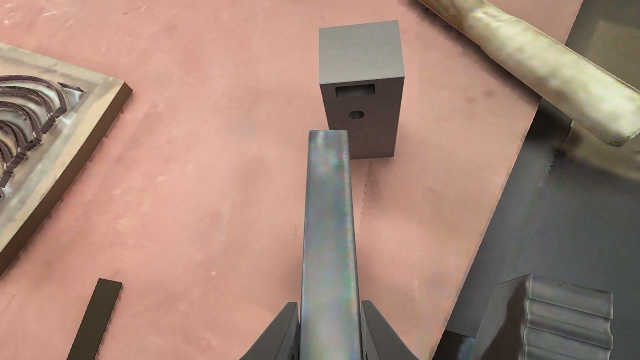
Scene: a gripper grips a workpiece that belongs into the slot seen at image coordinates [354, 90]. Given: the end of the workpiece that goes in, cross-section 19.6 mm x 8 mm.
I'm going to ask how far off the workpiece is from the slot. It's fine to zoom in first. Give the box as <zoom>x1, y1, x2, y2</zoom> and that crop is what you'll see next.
<zoom>180, 50, 440, 310</zoom>
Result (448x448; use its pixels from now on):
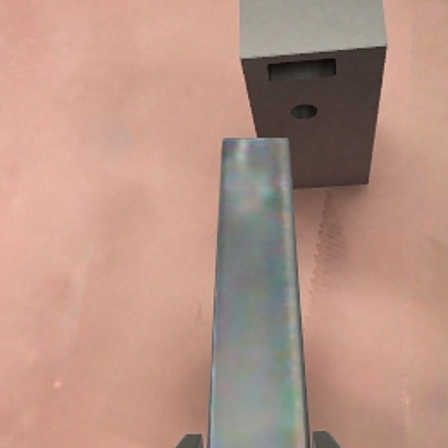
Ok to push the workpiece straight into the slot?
No. Swing the workpiece's back end 20.0 degrees away from the camera, pivoting on its leading end. Roll it 6.7 degrees counterclockwise, as seen from its back end. Move the workpiece 14.4 mm right and 3.8 mm towards the camera. Then push it straight in.
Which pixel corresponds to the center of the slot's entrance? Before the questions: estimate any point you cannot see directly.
(301, 70)
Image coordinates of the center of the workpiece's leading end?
(255, 146)
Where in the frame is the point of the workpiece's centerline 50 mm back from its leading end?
(256, 283)
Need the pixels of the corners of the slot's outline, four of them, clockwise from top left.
(265, 64), (336, 57), (335, 76), (268, 82)
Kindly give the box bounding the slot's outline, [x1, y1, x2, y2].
[265, 57, 336, 82]
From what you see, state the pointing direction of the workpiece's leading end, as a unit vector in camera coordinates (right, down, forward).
[0.01, -0.74, 0.68]
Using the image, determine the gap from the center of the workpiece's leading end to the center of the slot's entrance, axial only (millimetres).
23.3 mm
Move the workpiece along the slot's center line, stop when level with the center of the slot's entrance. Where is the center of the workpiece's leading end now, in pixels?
(254, 80)
